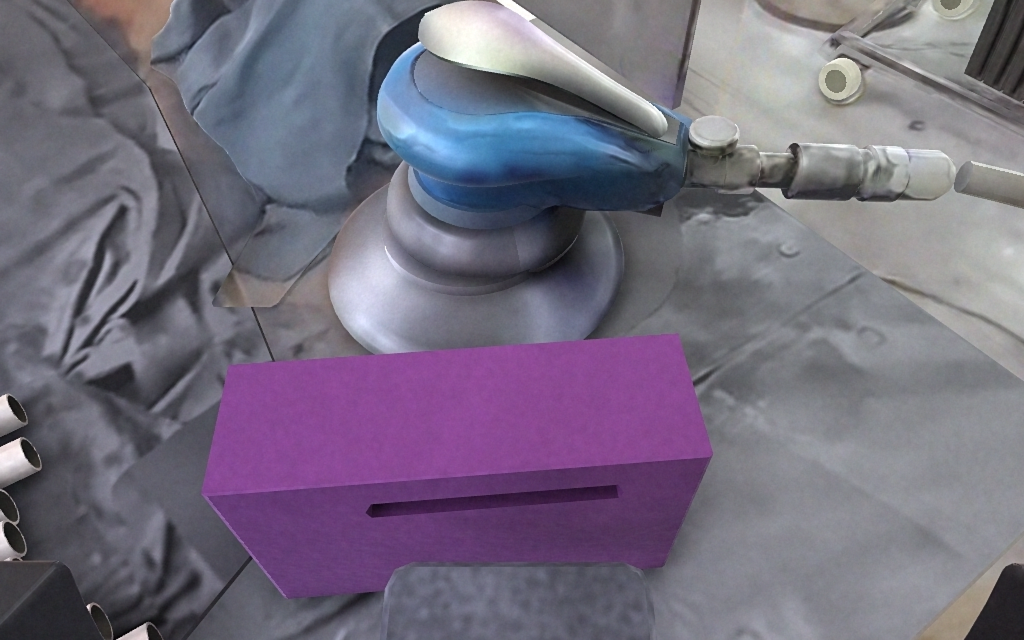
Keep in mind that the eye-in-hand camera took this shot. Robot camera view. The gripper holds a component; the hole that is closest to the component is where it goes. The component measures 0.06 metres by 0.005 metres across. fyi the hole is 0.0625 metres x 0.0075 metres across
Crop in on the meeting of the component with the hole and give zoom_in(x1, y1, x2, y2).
zoom_in(220, 100, 760, 640)
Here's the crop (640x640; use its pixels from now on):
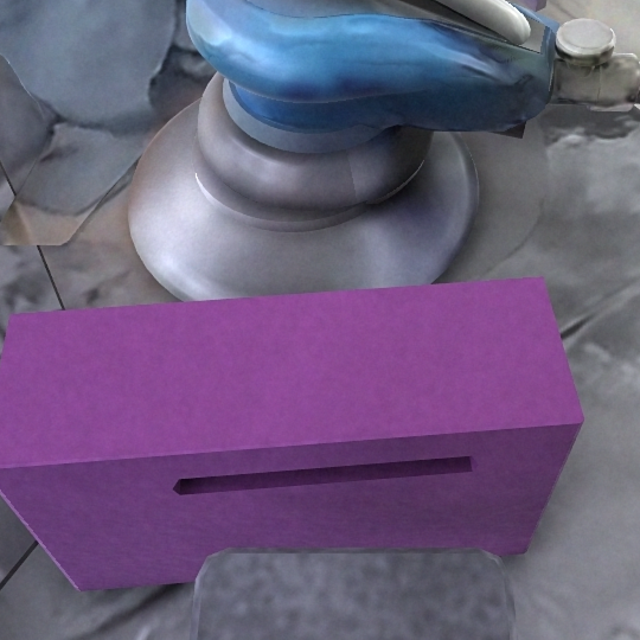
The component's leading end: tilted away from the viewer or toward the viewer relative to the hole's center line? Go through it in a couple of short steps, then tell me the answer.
Leading end at (353, 547)
10 mm back along its center line: (353, 601)
If it were straight, that would be at (357, 600)
The difference has a component of 1.0 px away from the viewer
At about 1.68 px/mm, that's 1.0 / 1.68 = 0.6 mm
Its tail end leans asin(0.6 / 10) = 3° that way, so its leading end points toward the viewer
Answer: toward
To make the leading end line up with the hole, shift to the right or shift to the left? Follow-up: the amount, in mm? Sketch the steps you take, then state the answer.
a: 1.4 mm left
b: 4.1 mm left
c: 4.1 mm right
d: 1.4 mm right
Leading end at (353, 547), hole at (326, 475)
Gap along the axis ≈ 14.3 mm
Pushed straight in, it lands at (347, 478)
Its miss has a component of 20.3 px to the right
Scale that way ≈ 4.92 px/mm
Offset = 20.3 / 4.92 = 4.1 mm
Answer: b
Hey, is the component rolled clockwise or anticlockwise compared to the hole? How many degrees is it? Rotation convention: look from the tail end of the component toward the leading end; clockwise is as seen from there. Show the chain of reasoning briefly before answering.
Across its leading end, its midline runs from (211, 546) to (495, 547)
Matched to the hole, that would run from (211, 546) to (495, 547)
So it's rolled about 0°
Answer: 0°
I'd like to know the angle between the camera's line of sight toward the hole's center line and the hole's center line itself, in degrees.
65°
